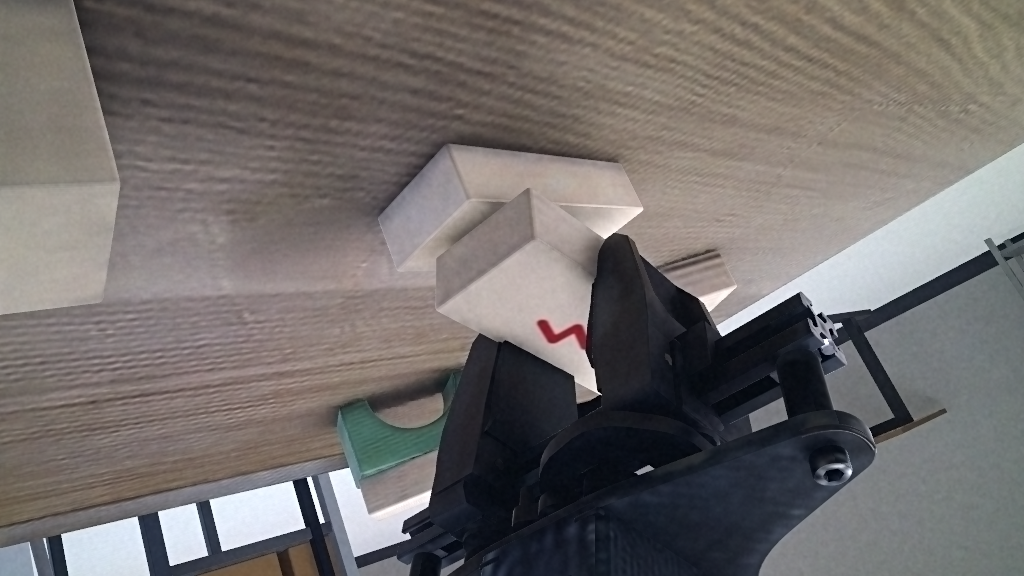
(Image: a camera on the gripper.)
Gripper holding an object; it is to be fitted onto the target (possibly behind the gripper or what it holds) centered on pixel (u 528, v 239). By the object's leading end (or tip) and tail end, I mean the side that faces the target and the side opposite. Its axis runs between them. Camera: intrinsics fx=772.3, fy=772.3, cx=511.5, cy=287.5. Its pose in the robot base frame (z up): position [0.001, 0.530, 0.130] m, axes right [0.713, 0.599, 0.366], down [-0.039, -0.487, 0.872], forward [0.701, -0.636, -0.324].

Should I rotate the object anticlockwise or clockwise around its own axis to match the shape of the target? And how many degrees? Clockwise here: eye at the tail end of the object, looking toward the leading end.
Anticlockwise, 9°

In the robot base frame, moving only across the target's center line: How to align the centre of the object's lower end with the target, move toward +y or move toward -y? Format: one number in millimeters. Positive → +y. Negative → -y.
-6

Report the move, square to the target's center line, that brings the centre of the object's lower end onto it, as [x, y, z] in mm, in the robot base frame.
[-1.4, -6.2, 0.0]

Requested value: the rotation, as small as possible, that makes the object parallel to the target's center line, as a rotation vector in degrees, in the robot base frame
[4, 26, 0]

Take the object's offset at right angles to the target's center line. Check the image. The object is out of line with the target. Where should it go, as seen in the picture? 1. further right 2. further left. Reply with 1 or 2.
2

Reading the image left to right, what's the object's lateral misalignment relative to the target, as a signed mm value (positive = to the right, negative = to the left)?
+6 mm

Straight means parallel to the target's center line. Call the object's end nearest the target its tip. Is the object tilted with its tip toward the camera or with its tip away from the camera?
It's tilted 23° with its tip away from the camera.

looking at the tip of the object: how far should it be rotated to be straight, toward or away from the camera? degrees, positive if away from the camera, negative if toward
-23°

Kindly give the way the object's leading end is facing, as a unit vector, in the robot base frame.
[0.44, -0.07, -0.90]

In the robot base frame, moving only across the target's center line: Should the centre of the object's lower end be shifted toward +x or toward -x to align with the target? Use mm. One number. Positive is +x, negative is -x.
-1

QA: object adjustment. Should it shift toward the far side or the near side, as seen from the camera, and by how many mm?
Far side, 3 mm

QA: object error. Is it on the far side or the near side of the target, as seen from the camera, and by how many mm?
Near side, 3 mm
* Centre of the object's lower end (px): (574, 282)
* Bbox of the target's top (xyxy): [394, 199, 647, 273]
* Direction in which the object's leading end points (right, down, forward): [-0.06, -0.77, 0.64]
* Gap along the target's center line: 16 mm
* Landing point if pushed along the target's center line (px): (548, 225)
